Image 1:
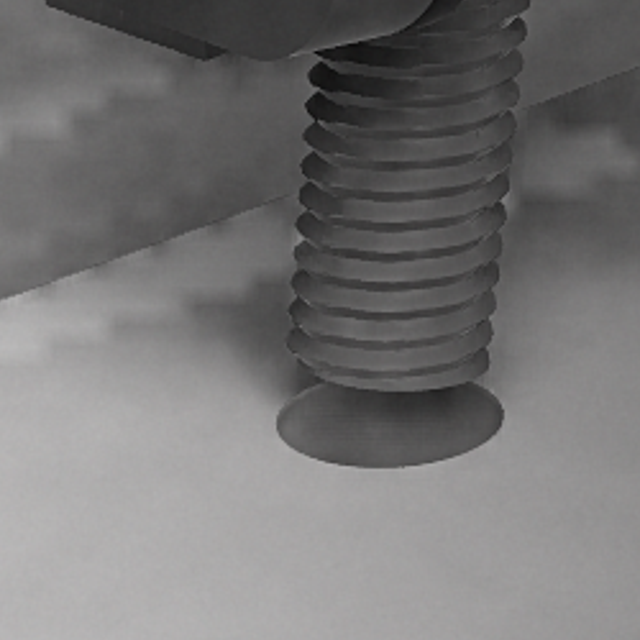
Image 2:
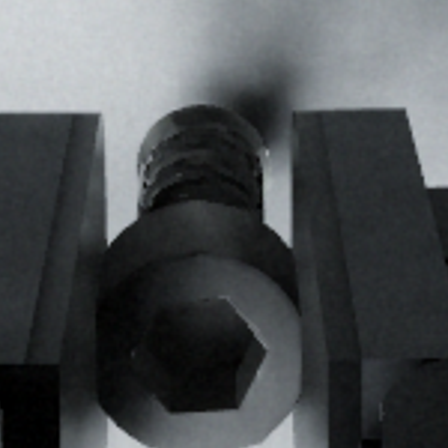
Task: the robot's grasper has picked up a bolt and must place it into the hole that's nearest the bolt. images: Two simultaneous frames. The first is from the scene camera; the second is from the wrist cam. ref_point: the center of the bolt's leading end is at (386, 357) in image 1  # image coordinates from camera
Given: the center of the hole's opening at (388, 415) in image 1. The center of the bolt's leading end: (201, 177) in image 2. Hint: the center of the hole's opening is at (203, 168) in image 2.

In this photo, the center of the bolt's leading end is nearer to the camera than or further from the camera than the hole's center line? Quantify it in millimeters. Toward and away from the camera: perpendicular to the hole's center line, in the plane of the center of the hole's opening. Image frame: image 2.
Nearer, 0.5 mm
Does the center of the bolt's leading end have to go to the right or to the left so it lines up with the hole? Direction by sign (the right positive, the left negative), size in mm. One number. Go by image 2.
0.0
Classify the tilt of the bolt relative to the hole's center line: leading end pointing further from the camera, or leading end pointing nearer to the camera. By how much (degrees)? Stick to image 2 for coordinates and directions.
Further, 3 deg
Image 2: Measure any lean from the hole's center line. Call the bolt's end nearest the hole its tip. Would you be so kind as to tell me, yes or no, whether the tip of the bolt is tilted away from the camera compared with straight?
Yes
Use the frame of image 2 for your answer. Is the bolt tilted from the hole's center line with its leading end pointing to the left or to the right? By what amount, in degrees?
Left, 6 deg
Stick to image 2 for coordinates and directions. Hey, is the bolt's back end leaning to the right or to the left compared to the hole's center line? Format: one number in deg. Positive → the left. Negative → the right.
-6
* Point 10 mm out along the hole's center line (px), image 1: (389, 200)
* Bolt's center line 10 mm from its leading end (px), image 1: (408, 130)
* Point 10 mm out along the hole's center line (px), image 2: (184, 226)
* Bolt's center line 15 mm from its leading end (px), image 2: (199, 265)
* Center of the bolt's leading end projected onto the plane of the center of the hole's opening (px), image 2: (206, 163)
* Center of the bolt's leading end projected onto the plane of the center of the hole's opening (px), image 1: (386, 411)
